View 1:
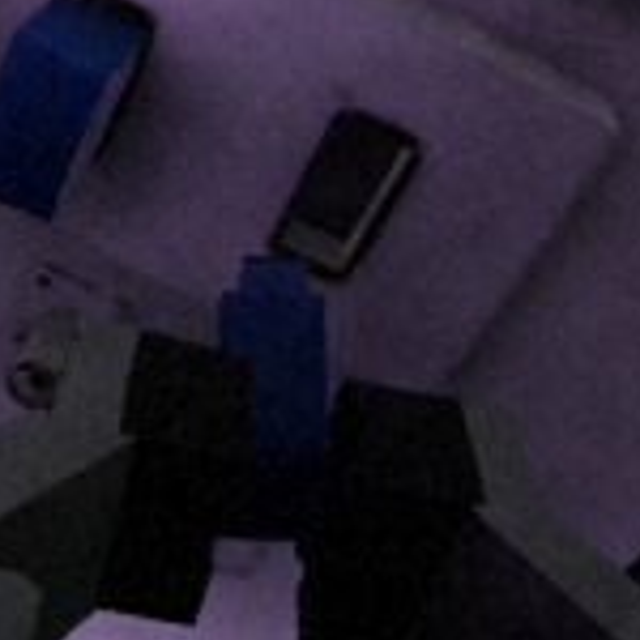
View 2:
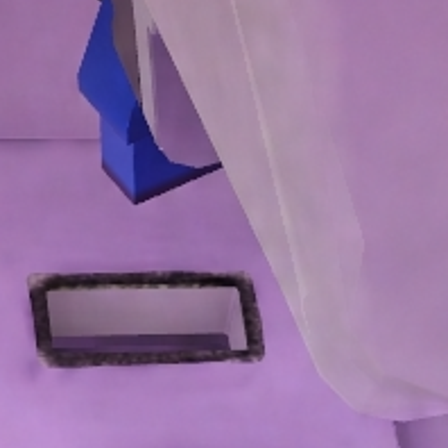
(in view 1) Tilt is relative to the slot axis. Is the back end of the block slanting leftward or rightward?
It slants rightward.
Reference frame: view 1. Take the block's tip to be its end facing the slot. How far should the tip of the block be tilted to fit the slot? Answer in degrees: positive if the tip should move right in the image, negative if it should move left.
+8°
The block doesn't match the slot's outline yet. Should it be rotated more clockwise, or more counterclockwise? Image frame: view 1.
It should be rotated more clockwise.
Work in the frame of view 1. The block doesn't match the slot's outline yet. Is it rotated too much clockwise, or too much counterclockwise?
It's rotated too much counterclockwise.
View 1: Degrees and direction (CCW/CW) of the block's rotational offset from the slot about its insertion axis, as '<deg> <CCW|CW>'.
24 CCW
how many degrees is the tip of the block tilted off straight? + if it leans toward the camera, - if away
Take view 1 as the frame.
-6°
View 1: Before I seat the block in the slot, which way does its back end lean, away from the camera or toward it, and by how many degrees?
Toward the camera, by 6 degrees.
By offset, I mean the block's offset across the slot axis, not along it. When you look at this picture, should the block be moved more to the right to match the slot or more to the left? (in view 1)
right
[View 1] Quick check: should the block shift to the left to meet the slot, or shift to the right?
It should shift to the right.
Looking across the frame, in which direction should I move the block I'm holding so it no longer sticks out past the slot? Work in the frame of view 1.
To the right.
